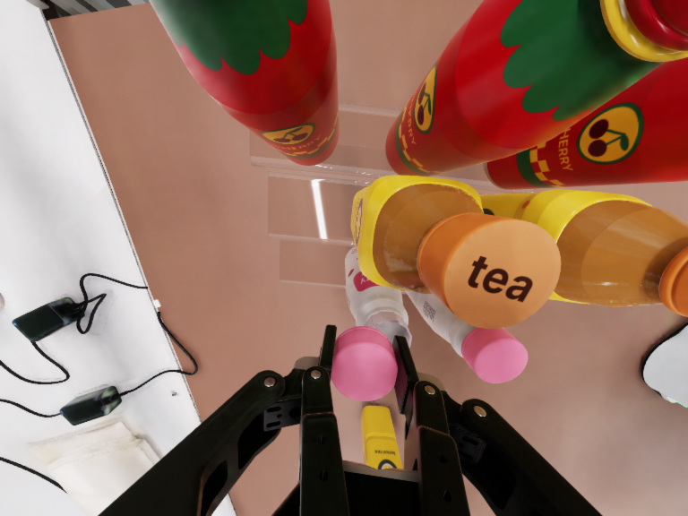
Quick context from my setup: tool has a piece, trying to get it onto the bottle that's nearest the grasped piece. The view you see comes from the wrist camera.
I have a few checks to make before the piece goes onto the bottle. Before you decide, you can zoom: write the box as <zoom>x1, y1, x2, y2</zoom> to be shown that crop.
<zoom>270, 240, 450, 420</zoom>
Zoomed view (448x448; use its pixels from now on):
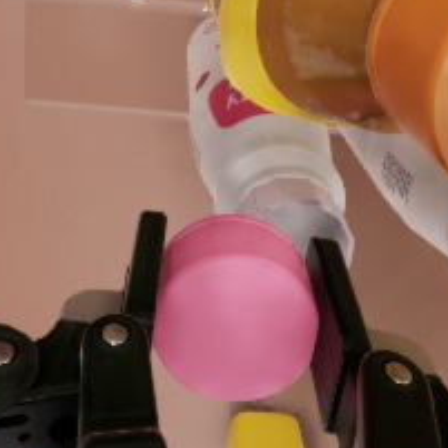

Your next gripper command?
Tilt the piece's tail end 4° further from the camera, pivoting on its leading end. Move the piece 19.1 mm to the right and 5.0 mm further from the camera. Then slide it straight on.

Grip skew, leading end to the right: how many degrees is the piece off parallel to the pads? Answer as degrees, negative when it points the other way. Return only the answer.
-1
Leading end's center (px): x=230, y=280
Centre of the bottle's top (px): x=295, y=250
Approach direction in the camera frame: [-0.01, -0.27, 0.96]
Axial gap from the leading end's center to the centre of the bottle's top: 12.7 mm
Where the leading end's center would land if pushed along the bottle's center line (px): x=226, y=249
